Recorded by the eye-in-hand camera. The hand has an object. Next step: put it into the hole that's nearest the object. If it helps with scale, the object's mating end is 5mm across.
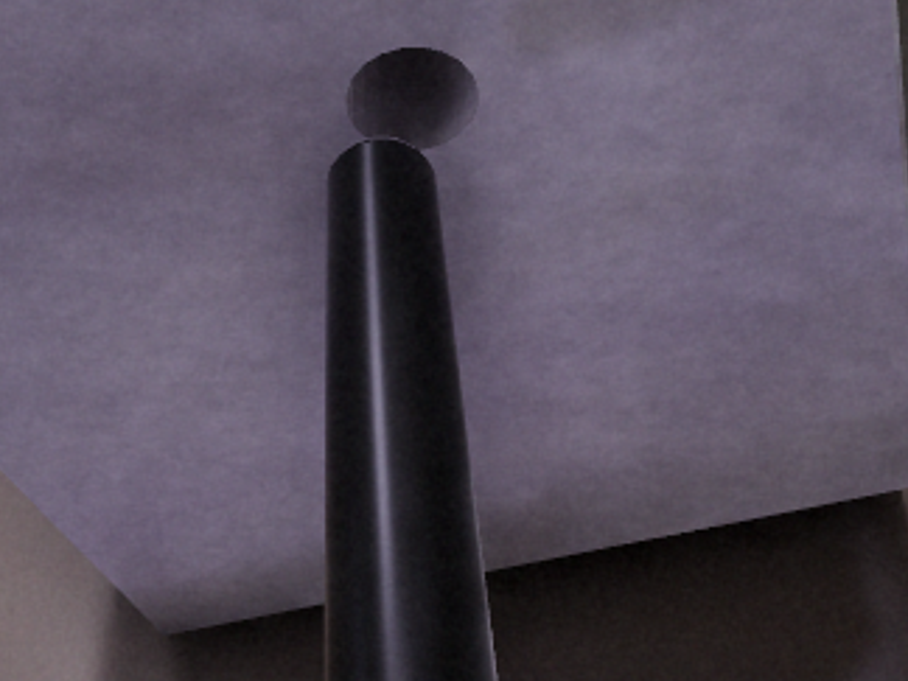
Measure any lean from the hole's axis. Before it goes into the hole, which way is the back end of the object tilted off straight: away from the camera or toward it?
The back end is tilted 4° toward the camera.
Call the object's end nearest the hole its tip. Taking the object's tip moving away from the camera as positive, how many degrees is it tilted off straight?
4°
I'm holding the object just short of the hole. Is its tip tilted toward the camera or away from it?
Away from the camera.
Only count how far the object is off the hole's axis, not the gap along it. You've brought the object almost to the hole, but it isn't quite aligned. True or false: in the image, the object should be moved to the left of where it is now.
False
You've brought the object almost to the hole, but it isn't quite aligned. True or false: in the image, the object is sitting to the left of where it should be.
True
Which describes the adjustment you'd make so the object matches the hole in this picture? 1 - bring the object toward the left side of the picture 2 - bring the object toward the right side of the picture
2
